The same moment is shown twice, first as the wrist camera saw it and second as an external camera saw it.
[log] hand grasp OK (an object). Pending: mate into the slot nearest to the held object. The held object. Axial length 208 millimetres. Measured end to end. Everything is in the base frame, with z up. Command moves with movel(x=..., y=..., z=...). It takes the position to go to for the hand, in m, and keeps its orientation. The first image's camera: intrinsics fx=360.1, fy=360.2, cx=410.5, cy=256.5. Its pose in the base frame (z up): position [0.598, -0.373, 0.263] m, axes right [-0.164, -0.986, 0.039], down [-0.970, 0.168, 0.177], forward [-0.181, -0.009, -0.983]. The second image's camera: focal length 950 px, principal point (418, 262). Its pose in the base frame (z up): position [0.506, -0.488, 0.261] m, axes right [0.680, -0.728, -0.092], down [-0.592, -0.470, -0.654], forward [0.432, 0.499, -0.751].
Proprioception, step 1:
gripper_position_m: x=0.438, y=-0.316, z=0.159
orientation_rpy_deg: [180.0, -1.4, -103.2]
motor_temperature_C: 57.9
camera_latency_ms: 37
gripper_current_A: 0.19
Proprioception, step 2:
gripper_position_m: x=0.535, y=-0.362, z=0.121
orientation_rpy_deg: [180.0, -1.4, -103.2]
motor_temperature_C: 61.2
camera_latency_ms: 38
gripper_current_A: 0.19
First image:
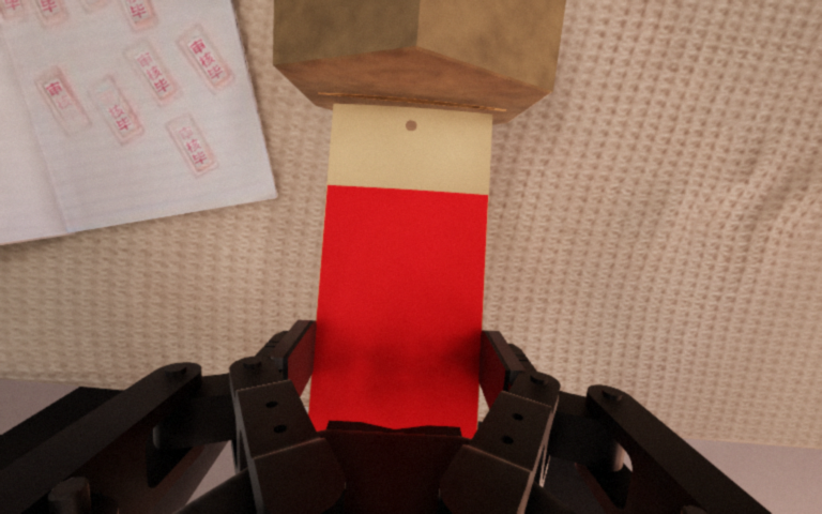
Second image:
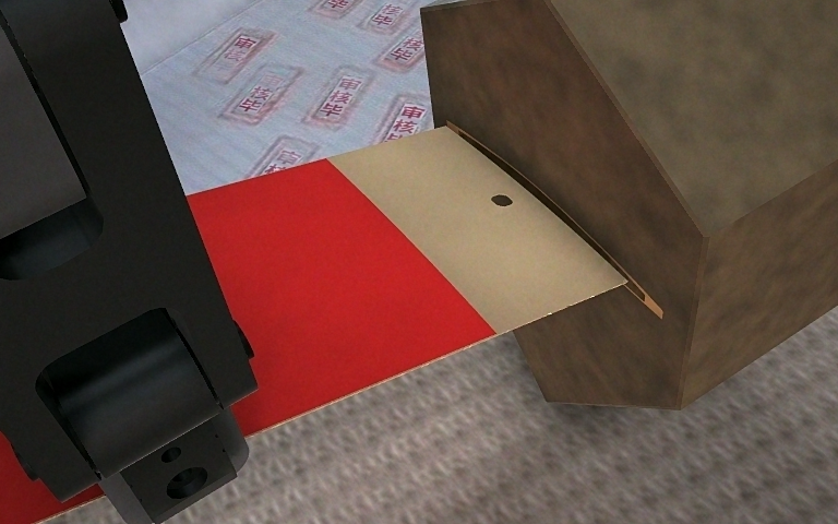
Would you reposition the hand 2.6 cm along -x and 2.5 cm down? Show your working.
Now at x=0.535, y=-0.362, z=0.121
Move by x=-0.026, y=0.000, z=-0.025
x: 0.535 - 0.026 = 0.509
y: -0.362 + 0.000 = -0.362
z: 0.121 - 0.025 = 0.096
=> movel(x=0.509, y=-0.362, z=0.096)

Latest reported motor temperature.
61.2 C
